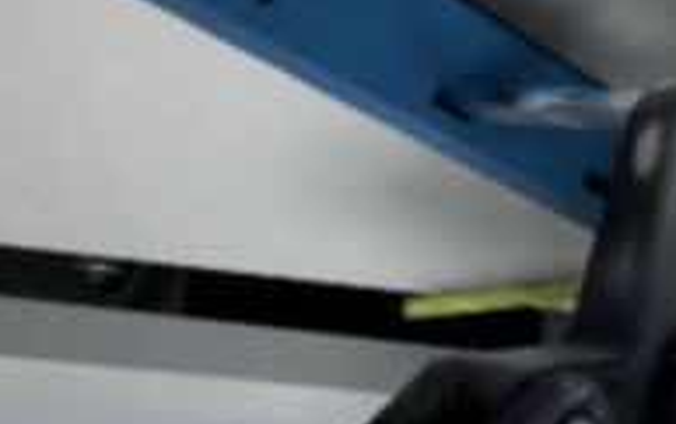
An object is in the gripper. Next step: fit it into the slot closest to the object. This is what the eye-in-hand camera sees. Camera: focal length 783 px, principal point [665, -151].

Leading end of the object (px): [464, 103]
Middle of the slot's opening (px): [454, 104]
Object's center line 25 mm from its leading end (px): [525, 105]
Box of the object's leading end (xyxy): [444, 86, 484, 120]
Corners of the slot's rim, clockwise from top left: [440, 83], [478, 104], [468, 124], [430, 103]
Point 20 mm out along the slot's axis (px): [500, 107]
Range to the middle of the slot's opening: 20.4 cm
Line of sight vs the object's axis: 30.8 degrees
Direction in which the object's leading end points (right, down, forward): [-0.70, 0.20, 0.68]
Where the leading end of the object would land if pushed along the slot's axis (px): [461, 103]
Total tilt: 0.9 degrees
